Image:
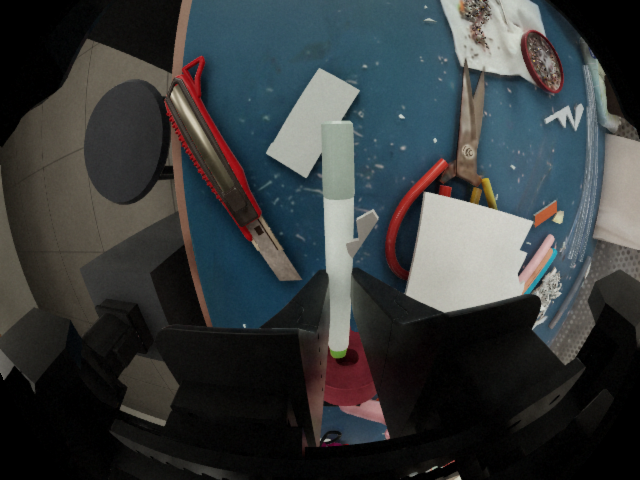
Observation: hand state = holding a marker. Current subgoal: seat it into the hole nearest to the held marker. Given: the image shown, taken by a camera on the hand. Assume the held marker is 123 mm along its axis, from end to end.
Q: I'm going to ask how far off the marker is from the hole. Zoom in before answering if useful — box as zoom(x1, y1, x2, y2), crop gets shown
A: zoom(280, 280, 380, 380)
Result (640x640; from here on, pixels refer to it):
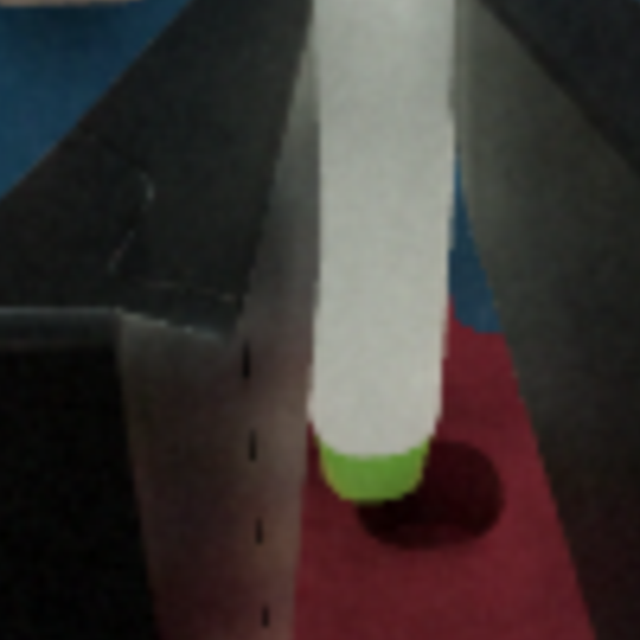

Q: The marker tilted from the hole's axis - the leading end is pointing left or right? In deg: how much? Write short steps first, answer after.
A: Leading end at (372,467)
50 mm back along its center line: (377,75)
If it were straight, that would be at (360,23)
The difference has a component of 16.9 px right
At about 13.43 px/mm, that's 16.9 / 13.43 = 1.3 mm
Its rear end leans asin(1.3 / 50) = 1° that way, so its leading end points left
=> left, 1 deg

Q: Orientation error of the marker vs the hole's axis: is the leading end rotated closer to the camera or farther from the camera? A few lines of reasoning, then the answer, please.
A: Leading end at (372,467)
50 mm back along its center line: (377,75)
If it were straight, that would be at (360,23)
The difference has a component of 46.8 px closer to the camera
At about 7.11 px/mm, that's 46.8 / 7.11 = 6.6 mm
Its rear end leans asin(6.6 / 50) = 8° that way, so its leading end points farther from the camera
=> farther
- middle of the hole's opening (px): (427,492)
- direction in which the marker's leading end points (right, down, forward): [0.04, 0.88, 0.47]
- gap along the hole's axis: 4.2 mm
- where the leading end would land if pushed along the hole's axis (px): (372,495)
